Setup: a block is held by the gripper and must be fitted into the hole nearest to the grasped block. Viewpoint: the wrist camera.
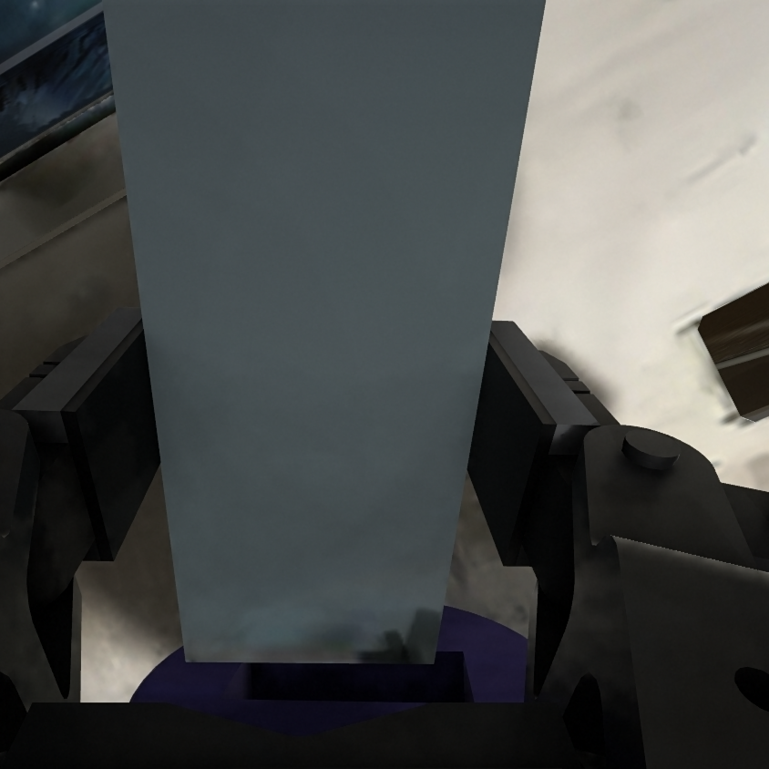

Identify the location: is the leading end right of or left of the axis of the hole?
Left

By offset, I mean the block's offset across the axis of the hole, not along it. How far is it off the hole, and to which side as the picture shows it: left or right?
7.8 mm to the left

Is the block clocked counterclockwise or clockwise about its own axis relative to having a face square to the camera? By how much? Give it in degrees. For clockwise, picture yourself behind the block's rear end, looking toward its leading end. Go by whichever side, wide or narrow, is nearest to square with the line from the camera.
1° clockwise

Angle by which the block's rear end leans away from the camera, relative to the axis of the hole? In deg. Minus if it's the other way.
-23

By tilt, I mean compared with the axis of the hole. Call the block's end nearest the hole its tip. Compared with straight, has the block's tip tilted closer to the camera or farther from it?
Farther from the camera.

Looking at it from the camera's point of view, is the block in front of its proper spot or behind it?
front

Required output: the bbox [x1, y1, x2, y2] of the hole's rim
[219, 649, 474, 703]

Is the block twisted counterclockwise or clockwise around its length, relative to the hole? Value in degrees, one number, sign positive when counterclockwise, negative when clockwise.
8

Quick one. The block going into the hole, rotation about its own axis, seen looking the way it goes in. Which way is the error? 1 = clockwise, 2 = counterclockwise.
2

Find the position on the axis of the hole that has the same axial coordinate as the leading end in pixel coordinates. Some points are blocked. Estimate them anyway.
(346, 613)

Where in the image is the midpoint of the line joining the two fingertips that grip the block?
(318, 376)

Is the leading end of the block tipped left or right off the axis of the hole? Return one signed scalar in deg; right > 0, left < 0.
-4

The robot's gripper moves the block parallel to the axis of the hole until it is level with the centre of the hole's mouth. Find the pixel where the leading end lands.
(315, 690)

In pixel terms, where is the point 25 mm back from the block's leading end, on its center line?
(314, 535)

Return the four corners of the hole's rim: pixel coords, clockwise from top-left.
(249, 649), (463, 651), (474, 703), (219, 698)

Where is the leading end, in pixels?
(312, 627)
